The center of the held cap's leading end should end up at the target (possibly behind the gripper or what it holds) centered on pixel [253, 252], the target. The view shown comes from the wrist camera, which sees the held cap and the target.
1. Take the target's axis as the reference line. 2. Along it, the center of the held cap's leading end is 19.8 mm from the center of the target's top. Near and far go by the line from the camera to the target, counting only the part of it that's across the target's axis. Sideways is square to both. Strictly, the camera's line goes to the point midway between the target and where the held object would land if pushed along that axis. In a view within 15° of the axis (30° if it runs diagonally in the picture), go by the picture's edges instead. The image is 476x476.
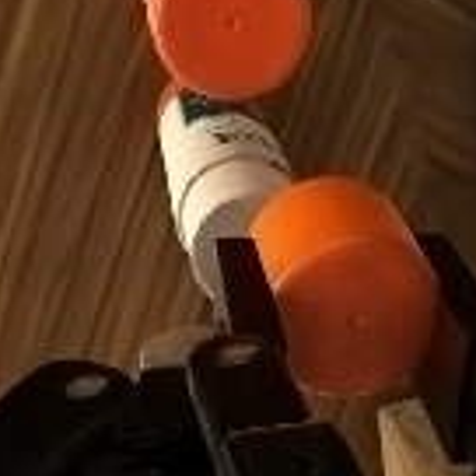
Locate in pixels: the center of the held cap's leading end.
x=326, y=253
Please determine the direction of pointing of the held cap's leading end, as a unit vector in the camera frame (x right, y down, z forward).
[-0.02, -0.41, 0.91]
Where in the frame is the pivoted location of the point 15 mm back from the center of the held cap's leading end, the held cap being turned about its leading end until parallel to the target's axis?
x=345, y=291
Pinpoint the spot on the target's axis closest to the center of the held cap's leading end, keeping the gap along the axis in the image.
x=269, y=297
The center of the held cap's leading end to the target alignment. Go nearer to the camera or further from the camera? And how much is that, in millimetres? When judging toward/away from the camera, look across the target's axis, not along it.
3 mm further
